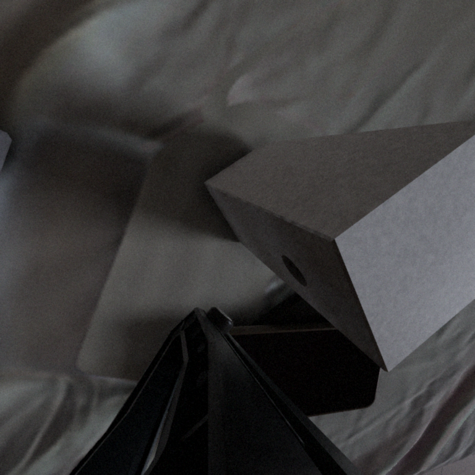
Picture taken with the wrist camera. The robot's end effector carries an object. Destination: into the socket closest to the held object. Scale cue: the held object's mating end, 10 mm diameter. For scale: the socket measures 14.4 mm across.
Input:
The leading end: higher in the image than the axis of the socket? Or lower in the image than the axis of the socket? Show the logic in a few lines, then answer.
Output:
Leading end at (224, 314), socket at (293, 270)
Gap along the axis ≈ 29.3 mm
Pushed straight in, it lands at (290, 264)
Its miss has a component of 6.7 px toward the top of the picture
Scale that way ≈ 2.83 px/mm
Offset = 6.7 / 2.83 = 2.4 mm
Answer: Higher

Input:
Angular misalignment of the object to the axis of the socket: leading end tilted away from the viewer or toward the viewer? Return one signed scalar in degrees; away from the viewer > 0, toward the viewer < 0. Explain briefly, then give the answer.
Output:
Leading end at (224, 314)
10 mm back along its center line: (204, 337)
If it were straight, that would be at (200, 331)
The difference has a component of 0.1 px toward the viewer
At about 0.61 px/mm, that's 0.1 / 0.61 = 0.2 mm
Its tail end leans asin(0.2 / 10) = 1° that way, so its leading end points away from the viewer
Answer: 1

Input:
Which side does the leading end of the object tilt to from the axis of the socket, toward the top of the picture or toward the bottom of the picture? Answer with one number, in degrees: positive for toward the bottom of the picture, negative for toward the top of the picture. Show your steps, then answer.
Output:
Leading end at (224, 314)
10 mm back along its center line: (204, 337)
If it were straight, that would be at (200, 331)
The difference has a component of 7.6 px toward the bottom of the picture
At about 3.02 px/mm, that's 7.6 / 3.02 = 2.5 mm
Its tail end leans asin(2.5 / 10) = 14° that way, so its leading end points toward the top of the picture
Answer: -14
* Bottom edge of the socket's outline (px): (306, 287)
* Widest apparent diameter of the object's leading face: 29 px
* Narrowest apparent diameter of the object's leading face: 2 px
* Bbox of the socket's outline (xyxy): [281, 254, 307, 286]
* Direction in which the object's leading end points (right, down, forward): [0.64, -0.74, 0.18]
